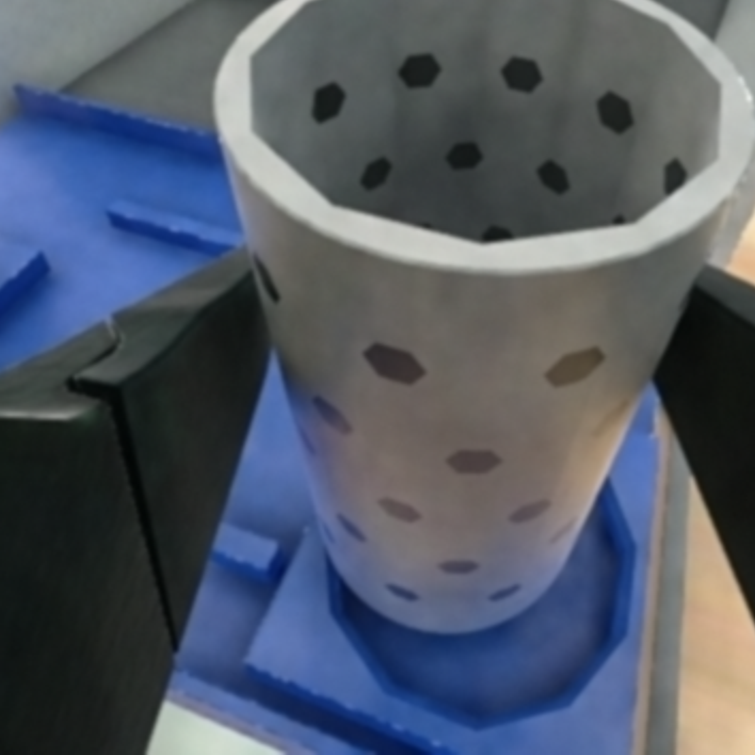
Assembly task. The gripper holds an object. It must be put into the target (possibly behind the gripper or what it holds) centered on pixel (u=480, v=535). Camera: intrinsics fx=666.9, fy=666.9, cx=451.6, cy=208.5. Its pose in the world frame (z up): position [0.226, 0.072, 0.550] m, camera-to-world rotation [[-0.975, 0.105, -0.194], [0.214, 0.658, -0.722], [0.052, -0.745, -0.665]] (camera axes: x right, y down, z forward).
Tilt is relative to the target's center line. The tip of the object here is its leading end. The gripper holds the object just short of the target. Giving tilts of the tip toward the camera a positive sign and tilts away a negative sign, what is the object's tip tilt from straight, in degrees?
-2.9°
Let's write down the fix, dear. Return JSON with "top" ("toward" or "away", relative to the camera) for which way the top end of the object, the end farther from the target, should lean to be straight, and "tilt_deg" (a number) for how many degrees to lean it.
{"top": "away", "tilt_deg": 2.9}
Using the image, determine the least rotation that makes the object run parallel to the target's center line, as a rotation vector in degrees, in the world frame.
[3, -1, 0]
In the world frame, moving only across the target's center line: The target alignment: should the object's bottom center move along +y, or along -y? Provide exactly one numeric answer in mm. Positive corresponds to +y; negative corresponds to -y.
11.0
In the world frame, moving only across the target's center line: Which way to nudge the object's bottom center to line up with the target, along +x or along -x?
-x
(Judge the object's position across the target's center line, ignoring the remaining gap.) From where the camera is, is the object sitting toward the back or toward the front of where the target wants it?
back
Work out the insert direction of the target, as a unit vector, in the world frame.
[0.00, 0.00, -1.00]
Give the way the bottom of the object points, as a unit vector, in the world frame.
[-0.02, -0.05, -1.00]
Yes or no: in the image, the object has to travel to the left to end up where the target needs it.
No
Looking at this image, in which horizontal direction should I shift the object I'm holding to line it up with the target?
To the right.
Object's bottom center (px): (448, 483)
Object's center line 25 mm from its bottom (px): (453, 430)
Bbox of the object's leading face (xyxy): [317, 371, 578, 632]
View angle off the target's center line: 22.7°
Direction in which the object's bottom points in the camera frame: [-0.04, 0.71, 0.70]
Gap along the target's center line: 3.5 mm
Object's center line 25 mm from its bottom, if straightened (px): (454, 424)
